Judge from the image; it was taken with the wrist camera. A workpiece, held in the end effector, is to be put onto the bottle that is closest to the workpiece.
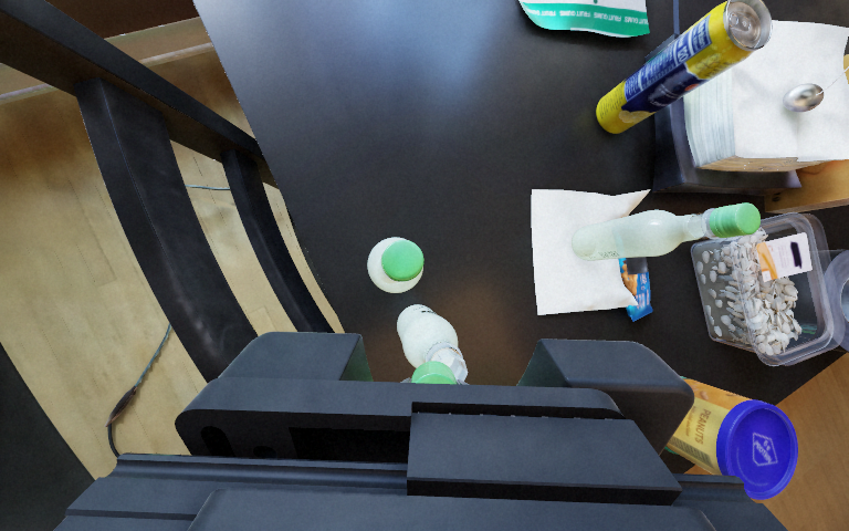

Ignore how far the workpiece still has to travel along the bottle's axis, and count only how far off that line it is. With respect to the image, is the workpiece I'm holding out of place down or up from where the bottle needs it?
down
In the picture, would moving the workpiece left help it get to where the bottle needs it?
No
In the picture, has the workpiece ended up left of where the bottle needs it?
Yes
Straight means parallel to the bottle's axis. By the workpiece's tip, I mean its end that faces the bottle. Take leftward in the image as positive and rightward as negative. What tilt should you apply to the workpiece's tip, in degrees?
10°
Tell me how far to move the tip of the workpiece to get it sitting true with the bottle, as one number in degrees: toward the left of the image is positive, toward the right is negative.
10°
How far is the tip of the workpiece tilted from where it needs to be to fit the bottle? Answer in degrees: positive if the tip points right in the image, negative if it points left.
+10°
